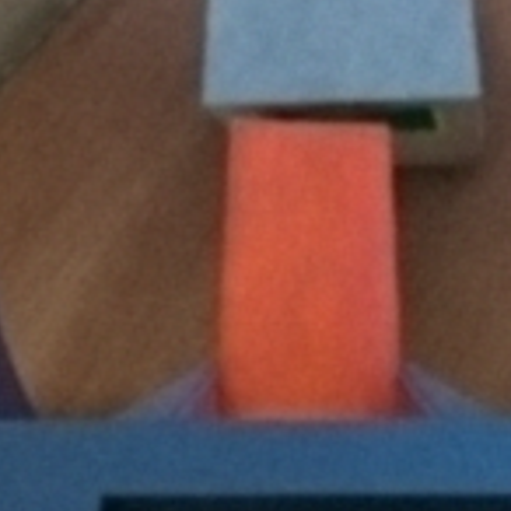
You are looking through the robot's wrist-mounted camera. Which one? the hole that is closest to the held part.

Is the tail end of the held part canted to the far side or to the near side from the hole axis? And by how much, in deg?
1° to the near side
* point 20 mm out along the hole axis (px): (351, 236)
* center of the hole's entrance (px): (349, 122)
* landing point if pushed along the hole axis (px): (309, 109)
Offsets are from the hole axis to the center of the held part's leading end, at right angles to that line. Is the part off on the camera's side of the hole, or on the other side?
the camera's side
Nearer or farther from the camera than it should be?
nearer
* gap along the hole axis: 4 mm
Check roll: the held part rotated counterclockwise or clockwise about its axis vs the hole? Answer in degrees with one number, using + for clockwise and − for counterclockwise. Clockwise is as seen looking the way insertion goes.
13
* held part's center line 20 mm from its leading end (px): (308, 252)
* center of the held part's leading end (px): (309, 130)
